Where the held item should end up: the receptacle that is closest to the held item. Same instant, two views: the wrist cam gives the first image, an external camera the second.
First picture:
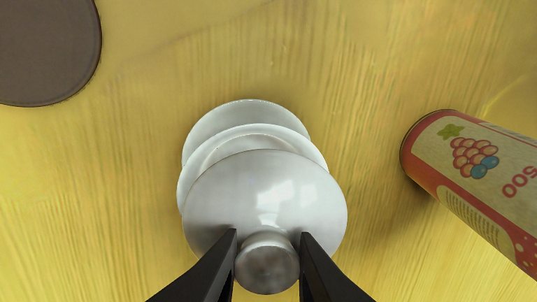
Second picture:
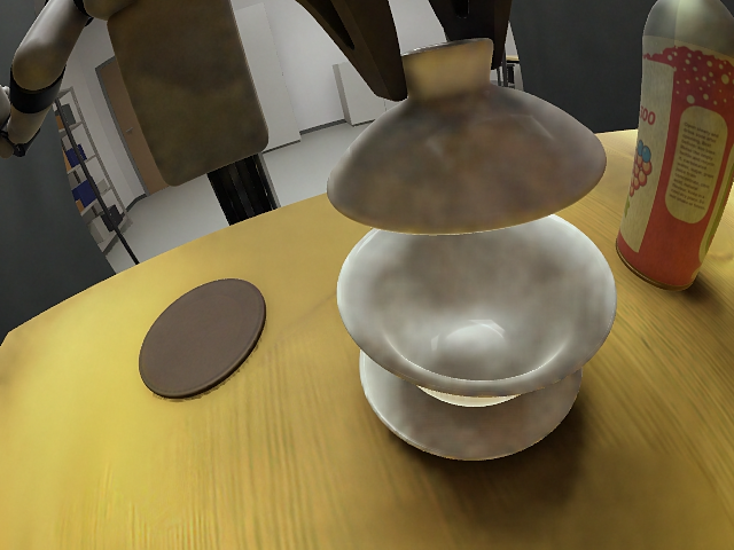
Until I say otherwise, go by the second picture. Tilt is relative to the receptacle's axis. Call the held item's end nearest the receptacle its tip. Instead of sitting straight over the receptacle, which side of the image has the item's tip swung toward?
Right

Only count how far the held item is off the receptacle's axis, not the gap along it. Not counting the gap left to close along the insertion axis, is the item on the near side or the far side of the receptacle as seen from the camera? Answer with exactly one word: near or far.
far

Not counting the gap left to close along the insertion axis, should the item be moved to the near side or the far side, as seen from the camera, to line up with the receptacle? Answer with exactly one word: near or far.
near

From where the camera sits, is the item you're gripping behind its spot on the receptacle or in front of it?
Behind

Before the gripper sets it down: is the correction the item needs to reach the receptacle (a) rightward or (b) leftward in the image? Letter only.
a

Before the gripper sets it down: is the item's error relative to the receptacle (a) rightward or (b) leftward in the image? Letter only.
b

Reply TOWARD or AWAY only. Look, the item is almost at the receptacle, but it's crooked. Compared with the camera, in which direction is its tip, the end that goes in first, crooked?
AWAY

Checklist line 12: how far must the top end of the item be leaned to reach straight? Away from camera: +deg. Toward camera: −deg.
3.5°
